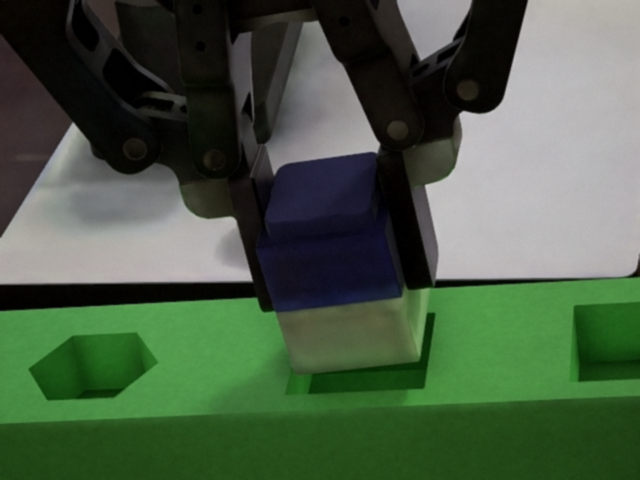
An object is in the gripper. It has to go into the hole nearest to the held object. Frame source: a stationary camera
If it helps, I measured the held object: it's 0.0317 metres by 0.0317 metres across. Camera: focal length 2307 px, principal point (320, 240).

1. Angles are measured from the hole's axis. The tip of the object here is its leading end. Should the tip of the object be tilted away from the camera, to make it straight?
No

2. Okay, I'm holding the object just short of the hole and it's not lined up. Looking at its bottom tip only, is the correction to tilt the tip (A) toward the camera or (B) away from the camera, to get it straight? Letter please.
A

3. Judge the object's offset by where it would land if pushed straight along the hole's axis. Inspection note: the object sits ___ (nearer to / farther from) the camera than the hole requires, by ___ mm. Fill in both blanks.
Farther from, 2 mm

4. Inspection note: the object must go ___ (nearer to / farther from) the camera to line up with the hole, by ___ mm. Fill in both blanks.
Nearer to, 2 mm

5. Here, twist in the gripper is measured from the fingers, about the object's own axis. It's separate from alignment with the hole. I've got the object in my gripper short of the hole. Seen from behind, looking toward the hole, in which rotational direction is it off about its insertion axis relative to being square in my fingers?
Clockwise

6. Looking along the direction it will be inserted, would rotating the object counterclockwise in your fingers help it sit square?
Yes

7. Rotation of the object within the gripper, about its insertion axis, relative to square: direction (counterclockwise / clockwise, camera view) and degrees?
clockwise, 2.1°

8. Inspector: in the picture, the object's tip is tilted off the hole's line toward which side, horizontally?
Right

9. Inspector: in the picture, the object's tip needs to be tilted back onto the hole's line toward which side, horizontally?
Left

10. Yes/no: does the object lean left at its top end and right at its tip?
yes

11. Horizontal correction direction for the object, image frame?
left
